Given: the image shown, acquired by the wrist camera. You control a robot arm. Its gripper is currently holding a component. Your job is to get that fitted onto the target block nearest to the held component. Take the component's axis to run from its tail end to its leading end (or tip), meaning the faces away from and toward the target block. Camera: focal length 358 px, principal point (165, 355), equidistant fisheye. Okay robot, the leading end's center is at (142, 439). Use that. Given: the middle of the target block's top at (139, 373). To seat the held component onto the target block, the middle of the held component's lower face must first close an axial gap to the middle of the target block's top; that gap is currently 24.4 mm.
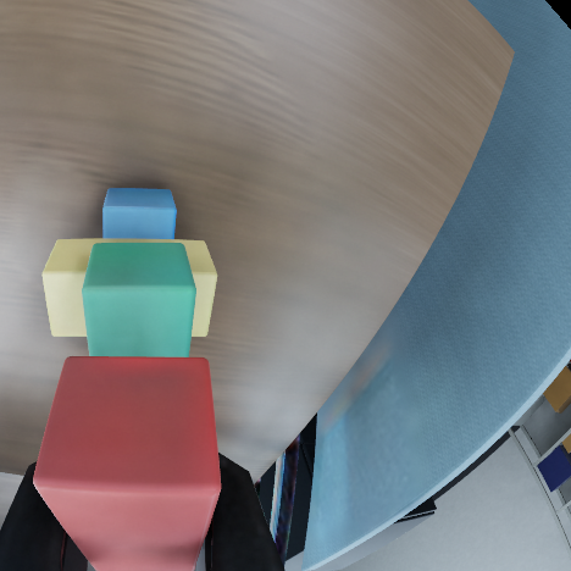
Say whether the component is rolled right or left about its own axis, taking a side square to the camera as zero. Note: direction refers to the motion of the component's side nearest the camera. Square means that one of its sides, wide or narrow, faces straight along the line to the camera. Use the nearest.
Left
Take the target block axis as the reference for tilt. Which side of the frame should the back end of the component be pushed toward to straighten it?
Right
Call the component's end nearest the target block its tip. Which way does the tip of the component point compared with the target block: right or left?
Right
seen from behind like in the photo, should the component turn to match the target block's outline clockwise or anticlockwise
clockwise
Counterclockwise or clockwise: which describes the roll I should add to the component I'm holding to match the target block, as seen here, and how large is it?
Clockwise, 3°.
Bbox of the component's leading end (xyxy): [64, 352, 209, 489]
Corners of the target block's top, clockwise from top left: (80, 288), (198, 288), (180, 430), (99, 432)
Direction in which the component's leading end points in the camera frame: [0.01, -0.68, 0.73]
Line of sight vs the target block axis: 45°
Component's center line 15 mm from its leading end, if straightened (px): (144, 490)
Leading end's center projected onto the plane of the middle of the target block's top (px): (140, 373)
